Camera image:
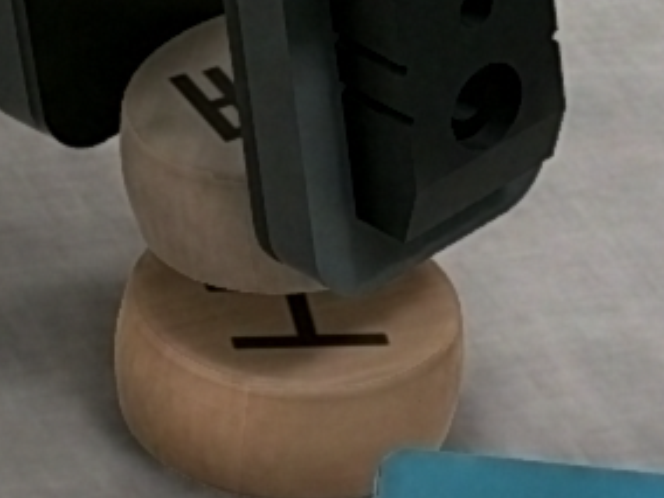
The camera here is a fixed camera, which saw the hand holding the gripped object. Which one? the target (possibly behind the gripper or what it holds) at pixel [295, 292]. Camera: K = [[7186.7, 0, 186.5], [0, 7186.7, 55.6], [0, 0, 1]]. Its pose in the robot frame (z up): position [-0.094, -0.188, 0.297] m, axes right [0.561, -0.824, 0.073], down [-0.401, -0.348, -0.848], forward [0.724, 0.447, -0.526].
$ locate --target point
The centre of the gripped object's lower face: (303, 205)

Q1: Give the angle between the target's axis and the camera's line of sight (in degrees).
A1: 56°

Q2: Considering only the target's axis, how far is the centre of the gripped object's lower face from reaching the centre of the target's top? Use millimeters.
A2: 4.2 mm

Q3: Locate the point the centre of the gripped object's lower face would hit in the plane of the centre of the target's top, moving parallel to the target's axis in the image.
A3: (299, 253)

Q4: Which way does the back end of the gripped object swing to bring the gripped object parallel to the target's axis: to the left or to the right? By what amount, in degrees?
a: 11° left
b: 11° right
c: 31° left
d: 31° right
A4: b

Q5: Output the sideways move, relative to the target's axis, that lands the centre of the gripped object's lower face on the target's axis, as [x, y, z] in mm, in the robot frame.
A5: [-4.4, -2.6, 0.0]

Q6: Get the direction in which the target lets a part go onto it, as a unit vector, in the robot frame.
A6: [0.00, 0.00, -1.00]

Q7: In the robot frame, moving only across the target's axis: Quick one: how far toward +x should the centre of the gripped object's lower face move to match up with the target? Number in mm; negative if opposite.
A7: -4.4

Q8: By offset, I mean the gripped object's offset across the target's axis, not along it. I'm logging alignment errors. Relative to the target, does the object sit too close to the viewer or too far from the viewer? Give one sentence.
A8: It sits too far from the viewer.

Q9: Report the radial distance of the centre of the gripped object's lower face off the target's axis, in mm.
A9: 5.1 mm
